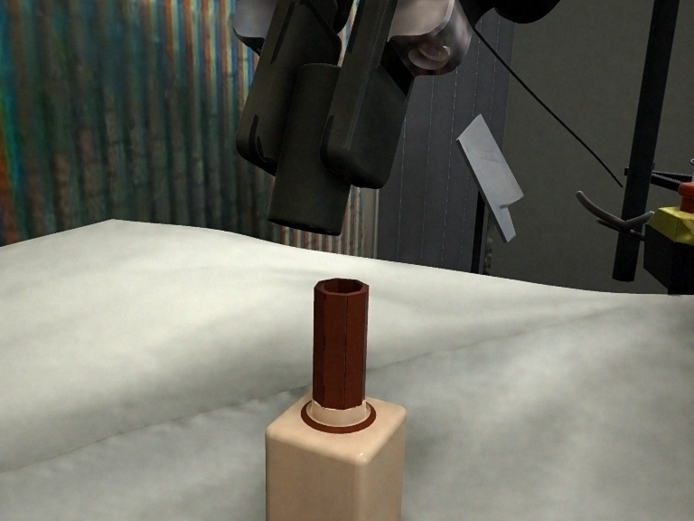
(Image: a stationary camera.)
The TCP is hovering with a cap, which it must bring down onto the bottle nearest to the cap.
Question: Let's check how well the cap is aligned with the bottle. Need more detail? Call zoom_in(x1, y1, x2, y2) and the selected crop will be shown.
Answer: zoom_in(90, 10, 430, 350)
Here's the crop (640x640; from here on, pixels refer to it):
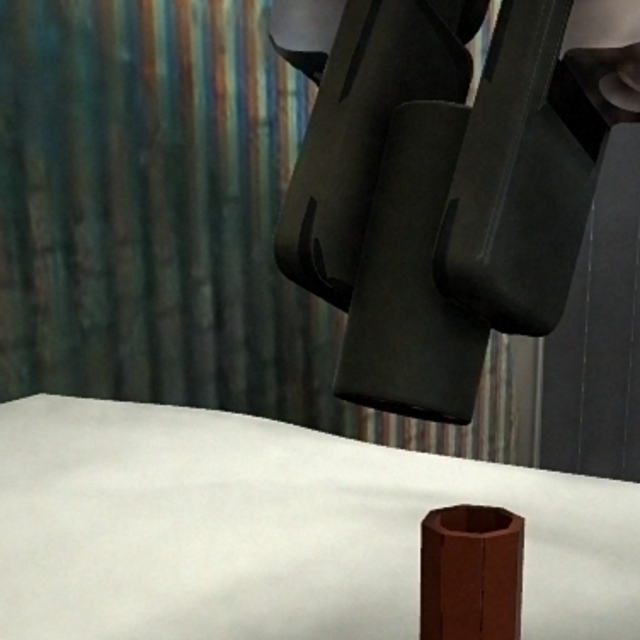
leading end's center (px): (401, 410)
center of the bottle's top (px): (473, 520)
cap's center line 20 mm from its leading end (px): (436, 246)
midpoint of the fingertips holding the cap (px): (417, 300)
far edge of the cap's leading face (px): (398, 415)
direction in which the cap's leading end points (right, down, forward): [-0.21, 0.98, -0.04]
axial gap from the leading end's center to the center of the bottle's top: 13.4 mm
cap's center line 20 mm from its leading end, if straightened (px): (402, 238)
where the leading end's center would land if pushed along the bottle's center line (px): (400, 517)
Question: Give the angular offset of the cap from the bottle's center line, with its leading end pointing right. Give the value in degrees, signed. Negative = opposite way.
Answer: -11.1
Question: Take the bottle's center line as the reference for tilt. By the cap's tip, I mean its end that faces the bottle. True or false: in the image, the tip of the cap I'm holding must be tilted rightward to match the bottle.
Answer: True
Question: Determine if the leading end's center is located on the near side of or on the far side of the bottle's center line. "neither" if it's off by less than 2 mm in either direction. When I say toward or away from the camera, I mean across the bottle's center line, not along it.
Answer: neither
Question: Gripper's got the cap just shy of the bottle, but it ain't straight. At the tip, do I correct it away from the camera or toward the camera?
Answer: Away
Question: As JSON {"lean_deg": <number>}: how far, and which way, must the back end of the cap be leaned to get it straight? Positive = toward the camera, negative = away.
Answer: {"lean_deg": 18.7}
